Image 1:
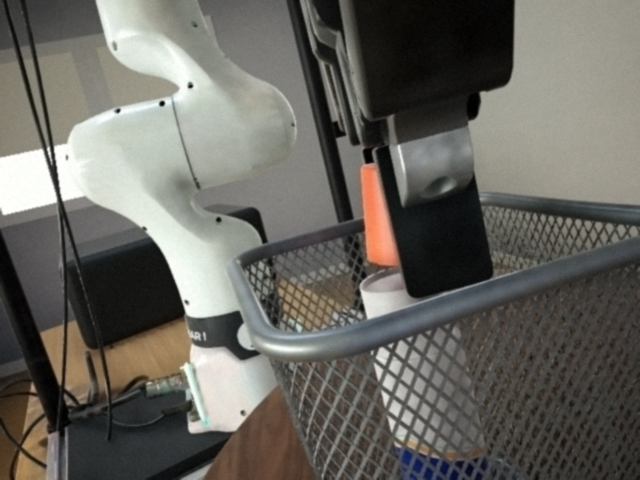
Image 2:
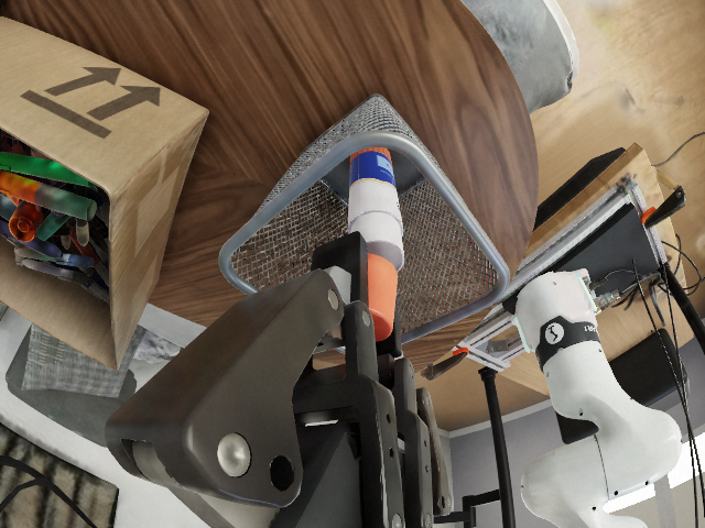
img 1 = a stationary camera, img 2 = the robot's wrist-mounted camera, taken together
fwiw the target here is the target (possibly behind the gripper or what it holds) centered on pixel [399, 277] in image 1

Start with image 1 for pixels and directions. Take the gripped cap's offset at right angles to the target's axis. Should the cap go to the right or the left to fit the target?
It should go to the left.
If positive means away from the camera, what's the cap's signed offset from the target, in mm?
+1.0 mm
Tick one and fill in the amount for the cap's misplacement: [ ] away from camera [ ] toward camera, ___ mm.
Away from camera, 1.0 mm
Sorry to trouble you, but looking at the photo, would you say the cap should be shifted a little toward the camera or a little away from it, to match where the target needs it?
toward
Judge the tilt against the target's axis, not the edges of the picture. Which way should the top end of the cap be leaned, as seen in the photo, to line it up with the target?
Left
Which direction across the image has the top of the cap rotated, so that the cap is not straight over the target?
Right
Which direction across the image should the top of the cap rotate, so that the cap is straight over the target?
Left
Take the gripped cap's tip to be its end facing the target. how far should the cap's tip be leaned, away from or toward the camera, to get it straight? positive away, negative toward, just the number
+2°
